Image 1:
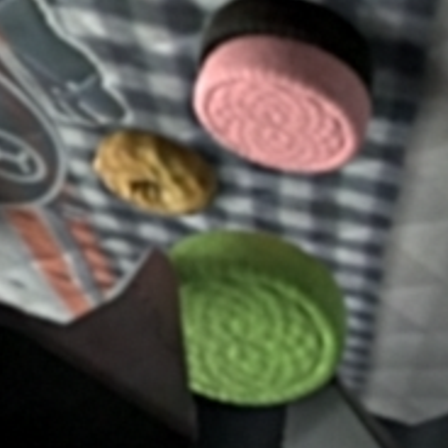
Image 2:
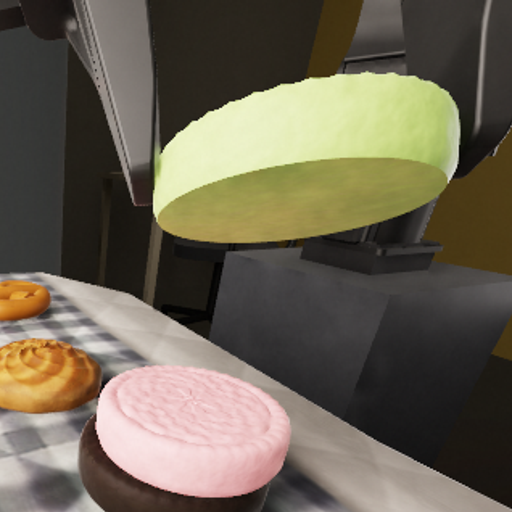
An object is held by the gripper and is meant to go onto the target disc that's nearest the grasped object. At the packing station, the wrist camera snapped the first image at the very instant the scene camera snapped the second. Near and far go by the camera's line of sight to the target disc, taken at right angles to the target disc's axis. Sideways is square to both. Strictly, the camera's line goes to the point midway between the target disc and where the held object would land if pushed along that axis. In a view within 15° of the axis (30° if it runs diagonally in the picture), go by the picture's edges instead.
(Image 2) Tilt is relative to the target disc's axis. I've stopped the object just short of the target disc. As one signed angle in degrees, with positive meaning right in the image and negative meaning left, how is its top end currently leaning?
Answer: -10°
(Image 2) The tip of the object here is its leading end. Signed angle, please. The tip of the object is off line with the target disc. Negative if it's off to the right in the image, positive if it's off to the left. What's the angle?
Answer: -10°
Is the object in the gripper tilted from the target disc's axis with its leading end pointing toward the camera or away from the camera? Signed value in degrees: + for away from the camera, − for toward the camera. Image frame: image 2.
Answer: -21
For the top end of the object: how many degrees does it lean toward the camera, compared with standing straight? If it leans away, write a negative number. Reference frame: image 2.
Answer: -21°
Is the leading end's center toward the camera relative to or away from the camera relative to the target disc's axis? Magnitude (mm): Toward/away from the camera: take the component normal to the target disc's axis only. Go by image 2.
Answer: Toward, 1.9 mm
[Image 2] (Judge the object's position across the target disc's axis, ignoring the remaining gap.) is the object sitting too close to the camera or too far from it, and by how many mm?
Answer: too close to the camera, 1.9 mm
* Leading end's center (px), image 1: [247, 302]
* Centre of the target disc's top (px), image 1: [275, 127]
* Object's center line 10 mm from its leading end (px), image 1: [239, 340]
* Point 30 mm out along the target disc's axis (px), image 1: [235, 246]
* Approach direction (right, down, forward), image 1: [0.29, -0.80, 0.52]
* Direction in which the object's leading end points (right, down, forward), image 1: [0.15, -0.56, 0.81]
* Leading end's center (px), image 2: [283, 211]
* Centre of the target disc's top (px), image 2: [192, 399]
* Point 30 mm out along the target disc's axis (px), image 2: [220, 256]
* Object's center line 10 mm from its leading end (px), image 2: [286, 148]
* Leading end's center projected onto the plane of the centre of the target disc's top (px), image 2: [233, 412]
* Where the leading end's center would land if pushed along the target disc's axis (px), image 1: [295, 149]
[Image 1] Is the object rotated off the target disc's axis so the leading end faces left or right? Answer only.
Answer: Left
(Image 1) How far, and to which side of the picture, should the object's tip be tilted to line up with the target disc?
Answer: 4° to the right
